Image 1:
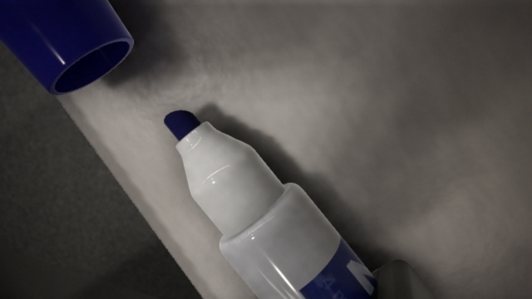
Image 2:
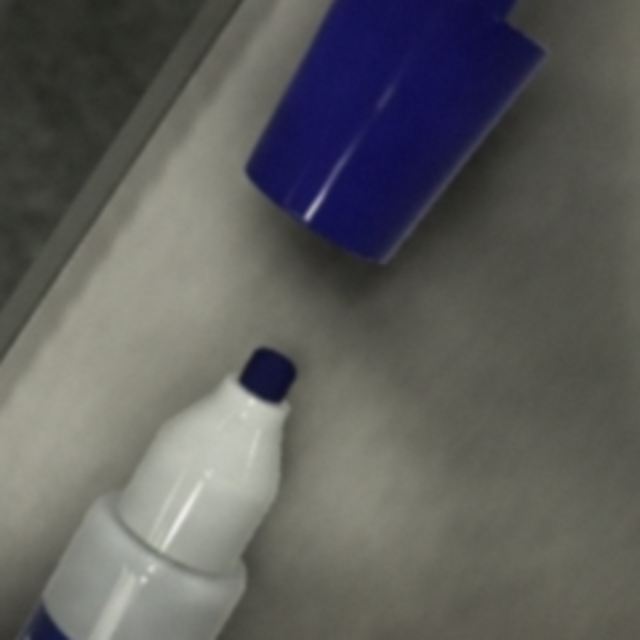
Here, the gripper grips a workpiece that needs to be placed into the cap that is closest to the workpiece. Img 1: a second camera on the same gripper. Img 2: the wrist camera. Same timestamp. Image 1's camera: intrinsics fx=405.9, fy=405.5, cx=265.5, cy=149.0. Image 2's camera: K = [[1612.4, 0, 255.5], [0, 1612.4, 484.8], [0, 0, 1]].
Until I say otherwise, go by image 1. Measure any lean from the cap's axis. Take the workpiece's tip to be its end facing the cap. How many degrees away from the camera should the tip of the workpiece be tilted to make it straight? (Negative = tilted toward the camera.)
-3°
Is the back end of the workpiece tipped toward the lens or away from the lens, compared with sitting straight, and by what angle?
Toward the lens, 3°
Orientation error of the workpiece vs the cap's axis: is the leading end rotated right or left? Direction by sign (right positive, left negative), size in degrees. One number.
-2
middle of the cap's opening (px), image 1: (93, 67)
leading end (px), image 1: (169, 113)
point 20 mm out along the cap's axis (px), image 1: (170, 166)
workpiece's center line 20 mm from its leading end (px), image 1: (246, 206)
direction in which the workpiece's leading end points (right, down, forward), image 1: [-0.63, -0.78, -0.06]
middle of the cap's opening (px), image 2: (315, 214)
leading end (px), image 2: (282, 351)
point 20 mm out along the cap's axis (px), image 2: (199, 392)
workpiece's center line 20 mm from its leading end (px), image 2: (182, 523)
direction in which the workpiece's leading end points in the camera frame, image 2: [0.49, -0.82, -0.30]
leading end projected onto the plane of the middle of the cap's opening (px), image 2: (358, 237)
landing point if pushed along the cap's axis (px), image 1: (120, 48)
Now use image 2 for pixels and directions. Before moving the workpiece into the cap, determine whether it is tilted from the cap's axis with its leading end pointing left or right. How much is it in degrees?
left, 3 degrees
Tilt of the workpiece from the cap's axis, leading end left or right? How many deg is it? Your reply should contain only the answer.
left, 3 degrees
